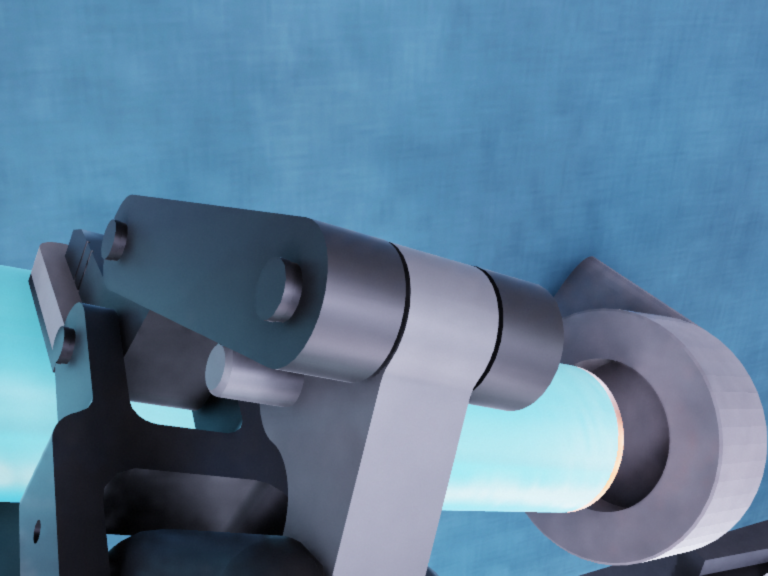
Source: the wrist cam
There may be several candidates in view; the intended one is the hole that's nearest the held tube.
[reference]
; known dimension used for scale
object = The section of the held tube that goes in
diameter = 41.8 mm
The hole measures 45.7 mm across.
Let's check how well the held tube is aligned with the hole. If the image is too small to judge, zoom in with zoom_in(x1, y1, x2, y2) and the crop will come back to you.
zoom_in(420, 246, 750, 576)
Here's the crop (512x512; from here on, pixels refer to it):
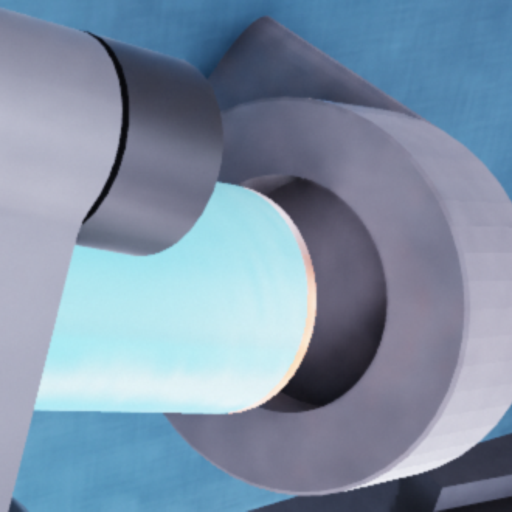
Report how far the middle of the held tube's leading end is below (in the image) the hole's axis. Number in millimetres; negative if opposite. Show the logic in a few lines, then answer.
Leading end at [224, 297], hole at [277, 292]
Gap along the axis ≈ 18.3 mm
Pushed straight in, it lands at [277, 295]
Its miss has a component of 3.2 px down in the image
Scale that way ≈ 5.22 px/mm
Offset = 3.2 / 5.22 = 0.6 mm
=> 0.6
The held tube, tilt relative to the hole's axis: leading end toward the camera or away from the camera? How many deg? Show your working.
If it were straight, the held tube would be seen about 34° from end-on
It's seen about 40° from end-on
Its rear end leans 40 - 34 = 6° away from the camera, so its leading end points toward the camera
=> toward, 6 deg
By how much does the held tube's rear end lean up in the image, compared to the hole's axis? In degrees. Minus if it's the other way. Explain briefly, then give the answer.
Leading end at [224, 297]
30 mm back along its center line: [111, 286]
If it were straight, that would be at [124, 301]
The difference has a component of 15.9 px up in the image
At about 5.92 px/mm, that's 15.9 / 5.92 = 2.7 mm
Its rear end leans asin(2.7 / 30) = 5° that way, so its leading end points down in the image
=> 5
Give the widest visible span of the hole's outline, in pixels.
239 px
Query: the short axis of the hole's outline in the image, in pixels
204 px
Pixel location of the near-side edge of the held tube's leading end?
[318, 292]
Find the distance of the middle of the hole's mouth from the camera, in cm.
28.1 cm
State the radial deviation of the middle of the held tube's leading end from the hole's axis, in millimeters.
0.6 mm
